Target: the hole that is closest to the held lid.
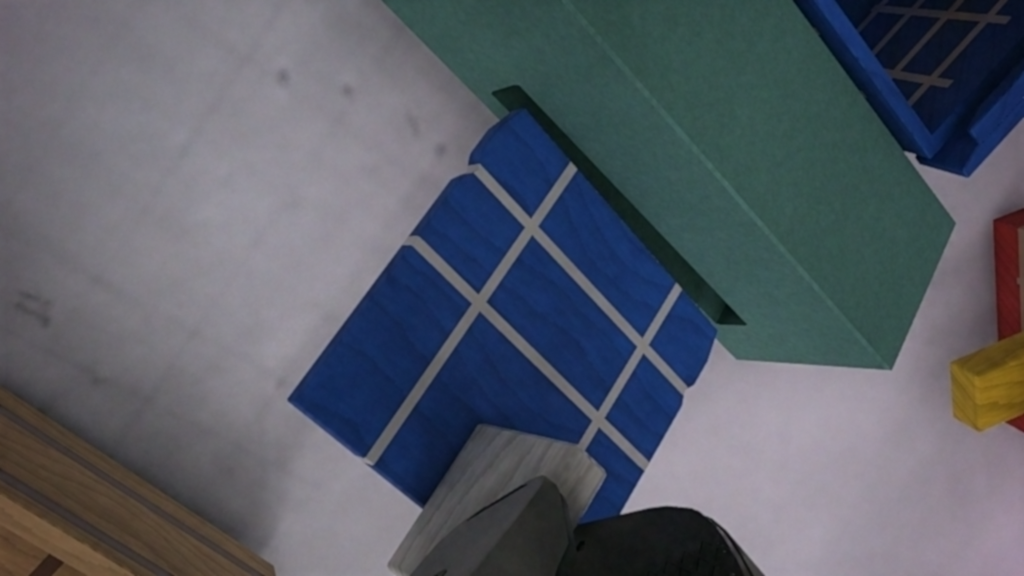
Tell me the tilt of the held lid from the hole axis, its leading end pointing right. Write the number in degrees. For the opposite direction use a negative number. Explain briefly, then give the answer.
Leading end at [622, 227]
50 mm back along its center line: [488, 434]
If it were straight, that would be at [498, 441]
The difference has a component of 11.7 px left
At about 5.5 px/mm, that's 11.7 / 5.5 = 2.1 mm
Its tail end leans asin(2.1 / 50) = 2° that way, so its leading end points right
So: 2
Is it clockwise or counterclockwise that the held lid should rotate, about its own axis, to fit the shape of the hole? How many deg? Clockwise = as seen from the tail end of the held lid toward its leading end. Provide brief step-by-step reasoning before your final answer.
Across its leading end, its midline runs from [517, 107] to [713, 331]
Matched to the hole, that would run from [515, 107] to [715, 331]
So it's rolled about 1° clockwise
So: 1° counterclockwise
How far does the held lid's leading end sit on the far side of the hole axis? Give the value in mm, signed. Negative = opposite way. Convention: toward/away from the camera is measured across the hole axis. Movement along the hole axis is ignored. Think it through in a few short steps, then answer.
Leading end at [622, 227], hole at [627, 216]
Gap along the axis ≈ 3.5 mm
Pushed straight in, it lands at [630, 213]
Its miss has a component of 3.8 px toward the camera
Scale that way ≈ 2.28 px/mm
Offset = 3.8 / 2.28 = 1.7 mm
So: -1.7
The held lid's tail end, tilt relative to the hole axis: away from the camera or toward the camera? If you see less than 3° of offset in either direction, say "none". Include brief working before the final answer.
If it were straight, the held lid would be seen about 64° from end-on
It's seen about 63° from end-on
Its tail end leans 64 - 63 = 1° toward the camera, so its leading end points away from the camera
So: none
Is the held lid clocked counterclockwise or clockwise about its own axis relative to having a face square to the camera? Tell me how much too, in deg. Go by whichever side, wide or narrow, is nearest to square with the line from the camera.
32° clockwise
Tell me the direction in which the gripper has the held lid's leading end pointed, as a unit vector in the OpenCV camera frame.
[0.53, -0.77, 0.36]
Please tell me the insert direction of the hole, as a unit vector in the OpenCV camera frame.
[0.49, -0.80, 0.34]
